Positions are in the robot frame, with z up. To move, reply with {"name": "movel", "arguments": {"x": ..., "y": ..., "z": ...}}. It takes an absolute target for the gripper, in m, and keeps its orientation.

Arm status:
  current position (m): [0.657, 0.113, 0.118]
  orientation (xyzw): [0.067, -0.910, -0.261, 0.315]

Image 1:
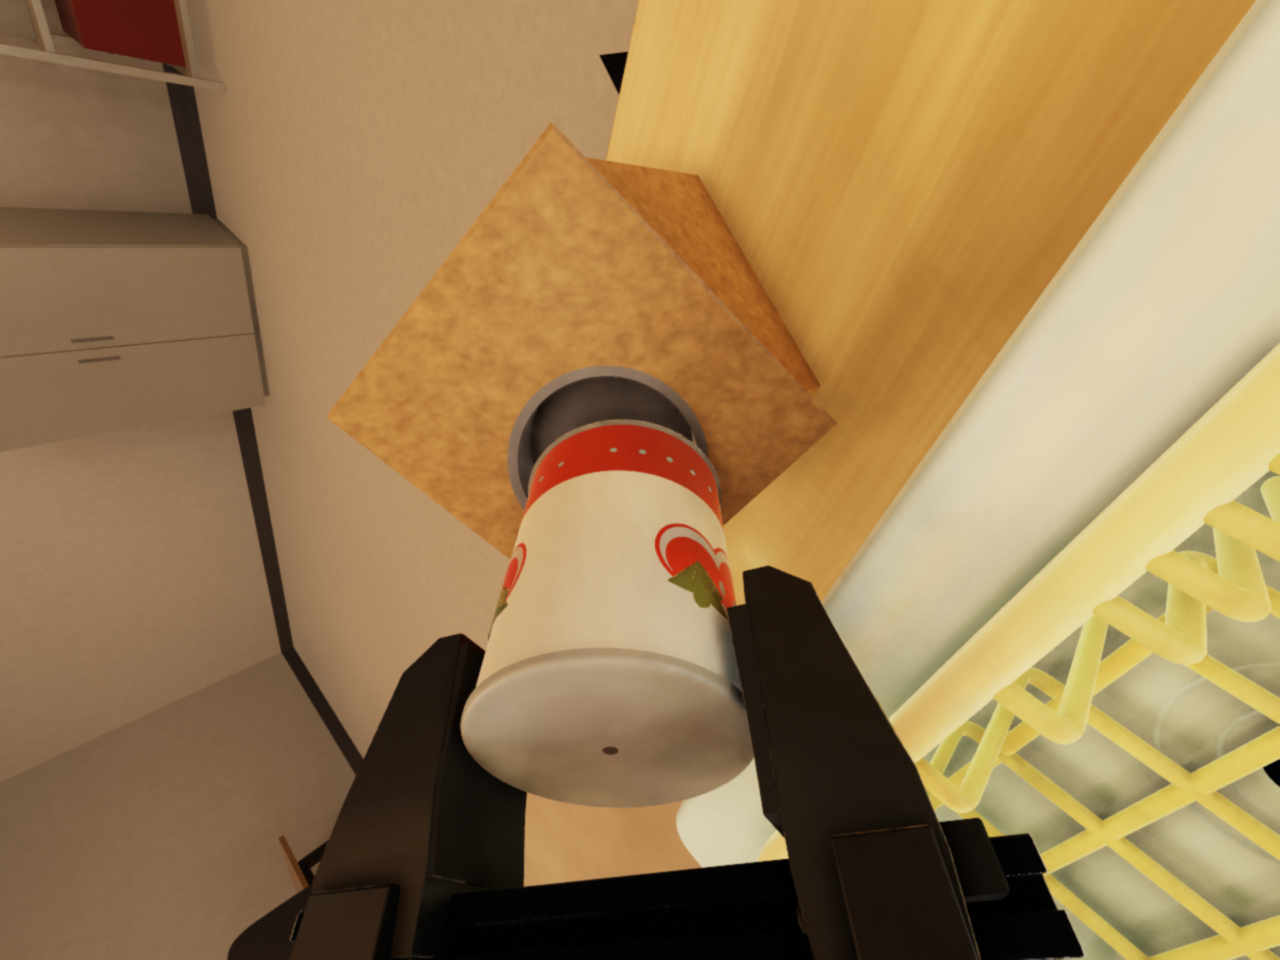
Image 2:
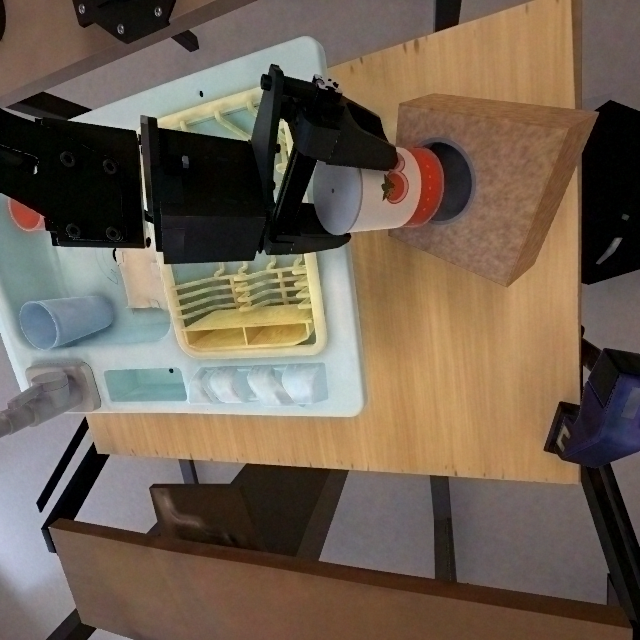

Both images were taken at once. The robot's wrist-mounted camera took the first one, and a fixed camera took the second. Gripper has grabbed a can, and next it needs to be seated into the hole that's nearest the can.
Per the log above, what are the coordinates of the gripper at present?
[0.657, 0.113, 0.118]
